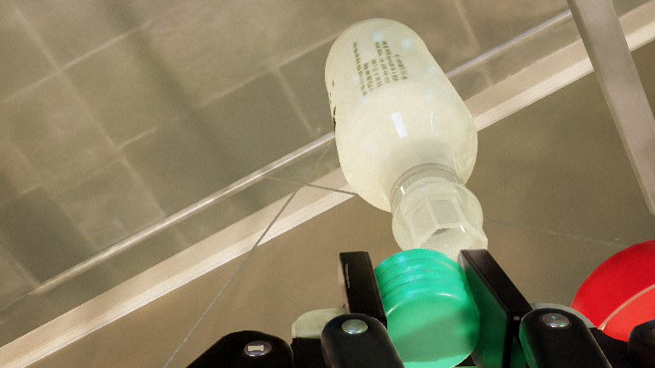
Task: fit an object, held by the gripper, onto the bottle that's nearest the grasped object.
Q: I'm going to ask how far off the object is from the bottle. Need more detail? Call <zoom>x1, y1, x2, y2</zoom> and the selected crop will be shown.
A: <zoom>250, 88, 530, 368</zoom>
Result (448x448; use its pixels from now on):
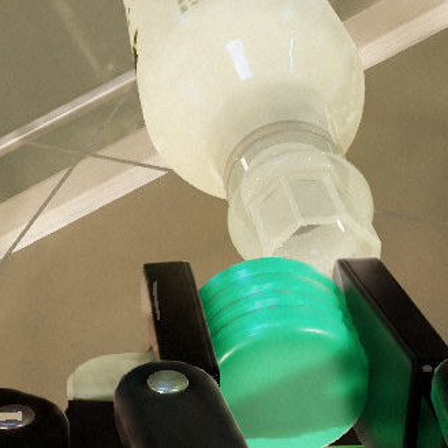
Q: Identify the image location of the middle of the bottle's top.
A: [320, 267]
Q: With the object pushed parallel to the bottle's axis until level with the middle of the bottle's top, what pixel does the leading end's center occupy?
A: [256, 293]
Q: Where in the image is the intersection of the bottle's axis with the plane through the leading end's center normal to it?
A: [331, 295]
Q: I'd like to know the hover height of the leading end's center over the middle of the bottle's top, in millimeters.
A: 8 mm
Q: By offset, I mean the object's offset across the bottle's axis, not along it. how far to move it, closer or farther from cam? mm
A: closer, 1 mm
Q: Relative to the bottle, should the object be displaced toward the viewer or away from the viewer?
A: Toward the viewer
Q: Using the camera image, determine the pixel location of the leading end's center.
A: [264, 321]
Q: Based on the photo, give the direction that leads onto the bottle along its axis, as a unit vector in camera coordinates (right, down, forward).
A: [-0.05, -0.46, 0.89]
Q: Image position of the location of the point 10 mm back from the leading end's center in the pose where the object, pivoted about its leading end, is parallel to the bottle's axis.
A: [276, 362]
